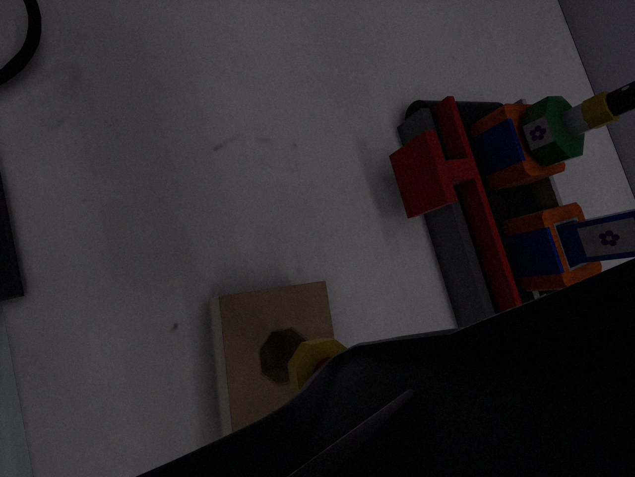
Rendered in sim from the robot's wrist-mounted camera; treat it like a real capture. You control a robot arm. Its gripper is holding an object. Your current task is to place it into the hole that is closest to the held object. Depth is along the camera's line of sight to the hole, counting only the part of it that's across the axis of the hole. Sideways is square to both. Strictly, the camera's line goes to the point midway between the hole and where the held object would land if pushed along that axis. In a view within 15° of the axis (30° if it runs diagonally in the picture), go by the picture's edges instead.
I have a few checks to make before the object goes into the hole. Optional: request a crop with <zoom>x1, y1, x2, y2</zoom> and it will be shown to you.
<zoom>220, 300, 340, 420</zoom>
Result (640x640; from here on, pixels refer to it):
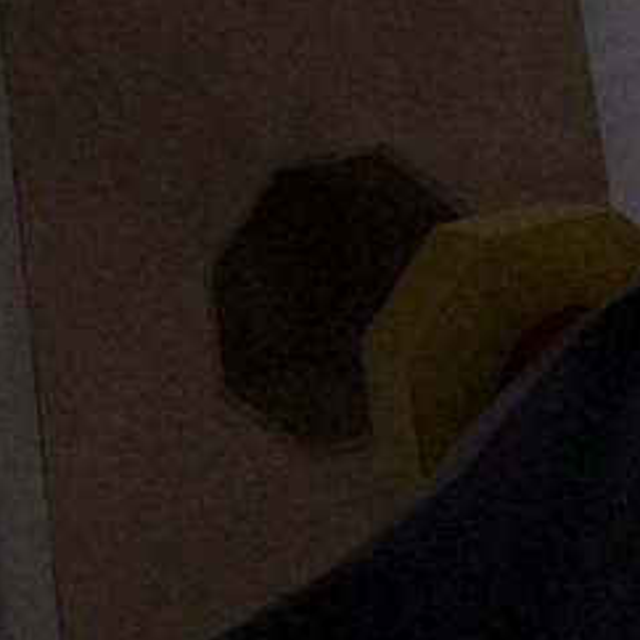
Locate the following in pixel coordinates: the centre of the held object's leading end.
(450, 341)
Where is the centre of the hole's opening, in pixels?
(349, 298)
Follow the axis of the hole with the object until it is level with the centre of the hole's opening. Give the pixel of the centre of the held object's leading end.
(346, 300)
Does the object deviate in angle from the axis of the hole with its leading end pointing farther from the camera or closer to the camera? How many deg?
7° farther
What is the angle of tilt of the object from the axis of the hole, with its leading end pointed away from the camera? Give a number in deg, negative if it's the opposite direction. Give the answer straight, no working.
7
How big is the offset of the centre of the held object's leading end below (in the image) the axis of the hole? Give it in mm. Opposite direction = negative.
0.2
